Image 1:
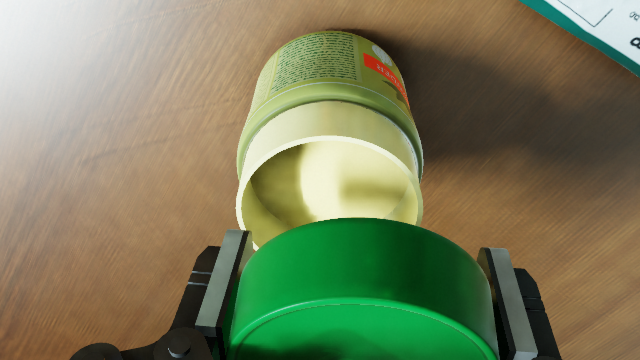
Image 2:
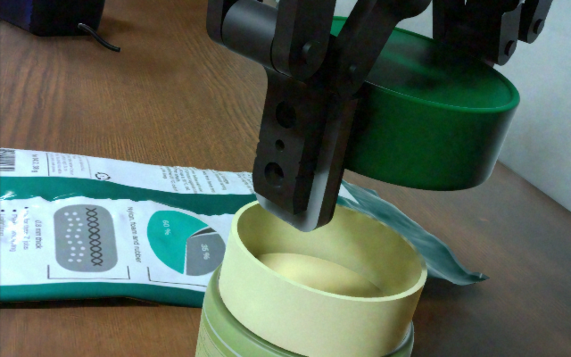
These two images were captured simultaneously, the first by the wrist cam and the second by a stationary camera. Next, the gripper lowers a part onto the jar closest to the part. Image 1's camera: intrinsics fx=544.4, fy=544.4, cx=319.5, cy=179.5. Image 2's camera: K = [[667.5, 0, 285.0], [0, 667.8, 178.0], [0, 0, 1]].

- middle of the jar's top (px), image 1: [329, 214]
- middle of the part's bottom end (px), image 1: [362, 303]
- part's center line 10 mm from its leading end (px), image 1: [361, 335]
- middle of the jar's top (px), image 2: [329, 242]
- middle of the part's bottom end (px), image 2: [380, 129]
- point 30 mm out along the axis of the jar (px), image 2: [355, 153]
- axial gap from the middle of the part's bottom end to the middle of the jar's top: 37 mm
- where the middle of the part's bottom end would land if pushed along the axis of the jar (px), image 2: [347, 236]
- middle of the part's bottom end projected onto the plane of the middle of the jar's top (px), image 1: [357, 215]
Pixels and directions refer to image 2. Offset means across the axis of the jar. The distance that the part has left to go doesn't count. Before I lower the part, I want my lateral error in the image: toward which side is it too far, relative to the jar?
The right.
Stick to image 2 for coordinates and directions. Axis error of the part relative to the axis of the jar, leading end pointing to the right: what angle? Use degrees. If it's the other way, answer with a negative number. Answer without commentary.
-3
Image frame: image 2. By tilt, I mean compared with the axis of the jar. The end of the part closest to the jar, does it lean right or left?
It leans left.
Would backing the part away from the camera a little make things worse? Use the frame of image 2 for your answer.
Yes
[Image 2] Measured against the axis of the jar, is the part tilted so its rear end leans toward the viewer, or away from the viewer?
toward
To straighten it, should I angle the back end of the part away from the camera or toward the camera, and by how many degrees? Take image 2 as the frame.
Away from the camera, 5 degrees
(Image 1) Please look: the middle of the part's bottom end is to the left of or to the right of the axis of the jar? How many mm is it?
9 mm right
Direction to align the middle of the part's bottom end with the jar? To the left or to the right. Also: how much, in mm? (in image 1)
9 mm left
